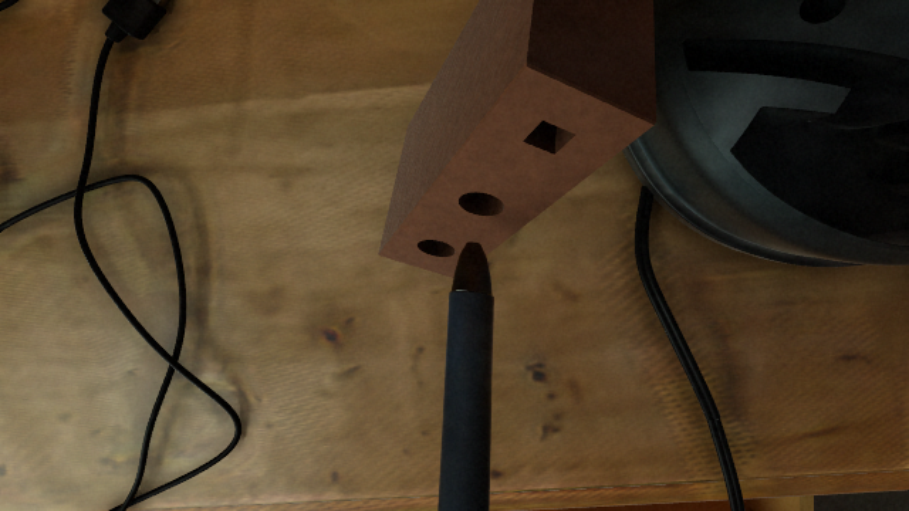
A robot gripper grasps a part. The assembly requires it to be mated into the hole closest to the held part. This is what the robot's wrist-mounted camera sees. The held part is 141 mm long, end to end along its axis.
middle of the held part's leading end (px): [473, 242]
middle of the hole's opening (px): [481, 204]
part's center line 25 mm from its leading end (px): [469, 352]
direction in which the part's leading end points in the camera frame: [0.05, -0.95, 0.31]
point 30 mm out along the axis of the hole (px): [463, 327]
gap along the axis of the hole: 0.0089 m
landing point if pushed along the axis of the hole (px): [478, 209]
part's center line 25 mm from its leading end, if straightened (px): [458, 347]
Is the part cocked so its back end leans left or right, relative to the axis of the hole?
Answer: right
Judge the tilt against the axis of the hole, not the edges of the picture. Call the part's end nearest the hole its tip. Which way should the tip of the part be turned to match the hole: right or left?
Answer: Right
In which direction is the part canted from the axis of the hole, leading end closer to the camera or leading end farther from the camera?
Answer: closer
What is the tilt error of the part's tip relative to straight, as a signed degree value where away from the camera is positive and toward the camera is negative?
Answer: -7°
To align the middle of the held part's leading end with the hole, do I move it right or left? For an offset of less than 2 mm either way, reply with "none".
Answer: none
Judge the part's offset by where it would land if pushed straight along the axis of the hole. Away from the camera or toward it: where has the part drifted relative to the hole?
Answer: Away from it
